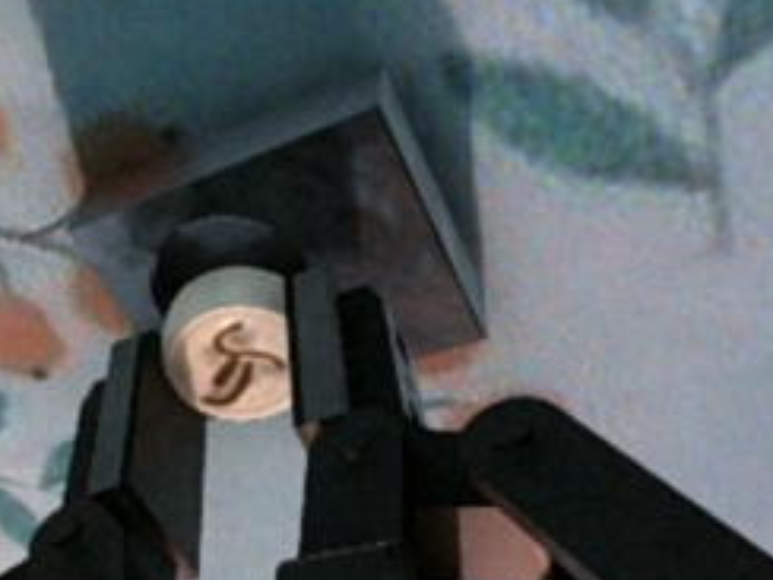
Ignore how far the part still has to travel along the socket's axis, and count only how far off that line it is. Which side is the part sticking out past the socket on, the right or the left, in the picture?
right
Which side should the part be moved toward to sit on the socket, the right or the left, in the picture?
left
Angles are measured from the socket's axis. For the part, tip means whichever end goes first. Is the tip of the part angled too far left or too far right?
Too far left
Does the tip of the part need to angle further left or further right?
Further right
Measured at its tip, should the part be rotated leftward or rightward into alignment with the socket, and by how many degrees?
Rightward, 8°
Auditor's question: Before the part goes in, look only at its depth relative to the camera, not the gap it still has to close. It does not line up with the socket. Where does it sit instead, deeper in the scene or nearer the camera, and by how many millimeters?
Deeper in the scene, 4 mm
